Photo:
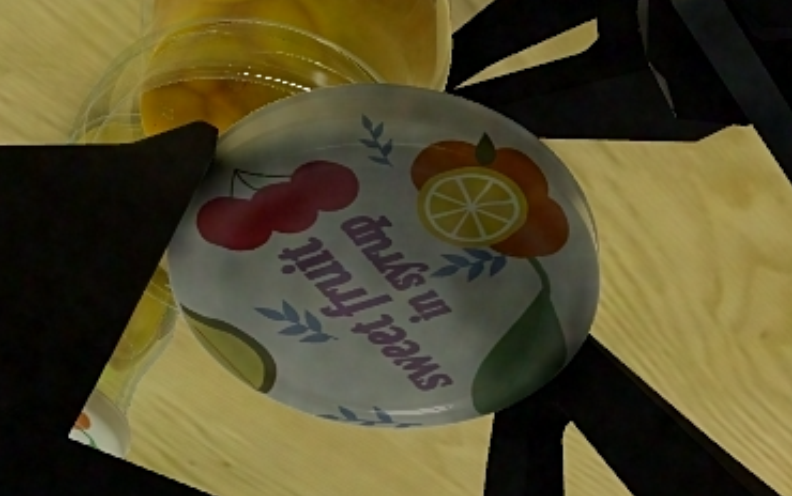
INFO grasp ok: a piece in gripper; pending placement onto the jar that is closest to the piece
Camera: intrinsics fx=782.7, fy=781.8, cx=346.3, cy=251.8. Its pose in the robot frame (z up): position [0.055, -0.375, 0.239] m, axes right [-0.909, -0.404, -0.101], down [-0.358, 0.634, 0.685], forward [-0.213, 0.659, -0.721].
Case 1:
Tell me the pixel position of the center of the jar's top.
(241,220)
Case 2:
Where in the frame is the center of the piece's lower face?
(381,263)
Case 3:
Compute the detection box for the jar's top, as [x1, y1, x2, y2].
[64, 64, 418, 336]
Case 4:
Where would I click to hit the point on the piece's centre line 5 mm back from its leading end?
(378,288)
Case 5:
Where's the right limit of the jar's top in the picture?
(416,255)
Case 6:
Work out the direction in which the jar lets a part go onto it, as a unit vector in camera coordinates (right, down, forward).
[0.10, -0.69, 0.72]
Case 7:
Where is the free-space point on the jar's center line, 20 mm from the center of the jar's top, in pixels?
(212,319)
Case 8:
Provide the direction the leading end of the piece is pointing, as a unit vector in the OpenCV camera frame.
[0.11, -0.67, 0.73]
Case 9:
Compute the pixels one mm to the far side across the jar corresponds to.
4.8
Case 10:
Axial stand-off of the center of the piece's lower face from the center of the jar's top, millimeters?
7 mm
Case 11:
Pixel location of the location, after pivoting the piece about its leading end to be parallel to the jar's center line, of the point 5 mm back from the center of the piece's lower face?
(379,288)
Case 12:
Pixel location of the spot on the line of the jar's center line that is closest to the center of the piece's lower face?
(232,251)
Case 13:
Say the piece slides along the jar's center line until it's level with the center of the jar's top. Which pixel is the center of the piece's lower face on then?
(384,232)
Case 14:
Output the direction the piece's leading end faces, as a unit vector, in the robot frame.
[-0.02, 0.01, -1.00]
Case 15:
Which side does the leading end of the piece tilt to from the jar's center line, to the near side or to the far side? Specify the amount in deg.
0.9° to the far side
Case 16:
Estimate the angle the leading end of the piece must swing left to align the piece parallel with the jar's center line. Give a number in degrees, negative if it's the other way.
+0.9
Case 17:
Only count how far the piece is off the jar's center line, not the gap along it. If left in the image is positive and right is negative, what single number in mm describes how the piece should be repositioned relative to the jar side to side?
+21 mm
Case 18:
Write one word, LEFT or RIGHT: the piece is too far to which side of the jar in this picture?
RIGHT
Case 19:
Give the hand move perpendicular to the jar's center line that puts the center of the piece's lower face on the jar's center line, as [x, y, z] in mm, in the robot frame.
[20.0, 8.4, 0.0]
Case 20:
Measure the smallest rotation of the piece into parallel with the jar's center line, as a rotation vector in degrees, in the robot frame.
[-1, -1, 0]
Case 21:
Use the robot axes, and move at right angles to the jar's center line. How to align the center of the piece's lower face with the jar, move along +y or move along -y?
+y
